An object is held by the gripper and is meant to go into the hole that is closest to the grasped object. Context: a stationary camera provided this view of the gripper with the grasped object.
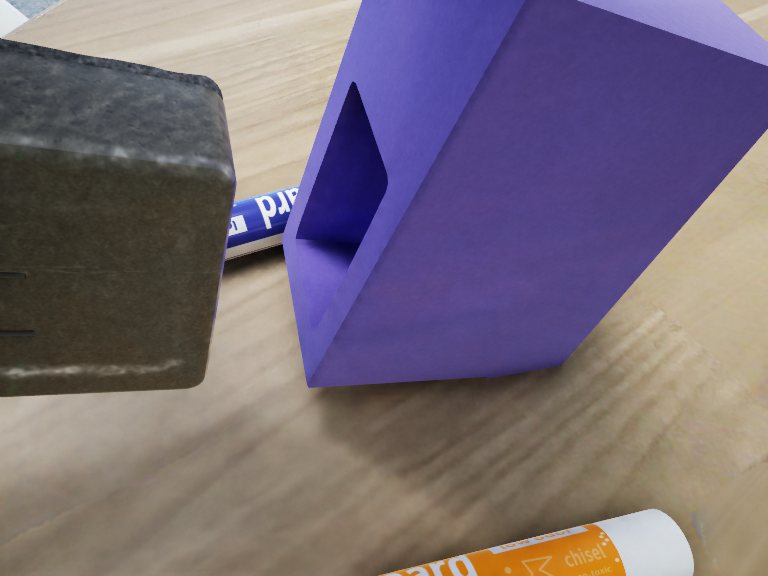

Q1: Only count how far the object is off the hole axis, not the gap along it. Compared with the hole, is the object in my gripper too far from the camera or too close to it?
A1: It's too close to the camera.
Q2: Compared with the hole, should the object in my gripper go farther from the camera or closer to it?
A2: It should go farther from the camera.
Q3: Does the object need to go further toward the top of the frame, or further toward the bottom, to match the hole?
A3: Further toward the top
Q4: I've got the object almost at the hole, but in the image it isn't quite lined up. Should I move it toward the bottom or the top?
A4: top
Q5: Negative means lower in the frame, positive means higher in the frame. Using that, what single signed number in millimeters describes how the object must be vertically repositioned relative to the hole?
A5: +7.0 mm
